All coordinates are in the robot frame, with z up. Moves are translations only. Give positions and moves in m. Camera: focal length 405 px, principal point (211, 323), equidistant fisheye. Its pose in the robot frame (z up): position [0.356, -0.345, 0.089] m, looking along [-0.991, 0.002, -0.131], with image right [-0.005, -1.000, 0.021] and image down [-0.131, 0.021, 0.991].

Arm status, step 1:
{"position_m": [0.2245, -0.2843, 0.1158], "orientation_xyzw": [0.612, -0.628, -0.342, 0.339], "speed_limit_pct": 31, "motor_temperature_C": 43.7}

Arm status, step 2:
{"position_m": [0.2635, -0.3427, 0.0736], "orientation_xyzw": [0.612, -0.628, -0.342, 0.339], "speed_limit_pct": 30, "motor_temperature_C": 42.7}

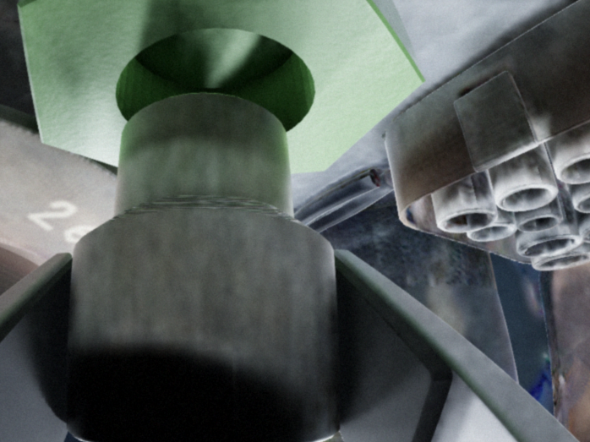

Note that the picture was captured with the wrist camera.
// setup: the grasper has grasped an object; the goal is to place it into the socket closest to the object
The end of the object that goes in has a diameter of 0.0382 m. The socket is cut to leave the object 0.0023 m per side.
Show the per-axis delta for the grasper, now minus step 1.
[0.0390, -0.0584, -0.0422]

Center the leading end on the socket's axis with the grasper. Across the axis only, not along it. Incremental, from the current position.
[0.0098, -0.0028, 0.0000]
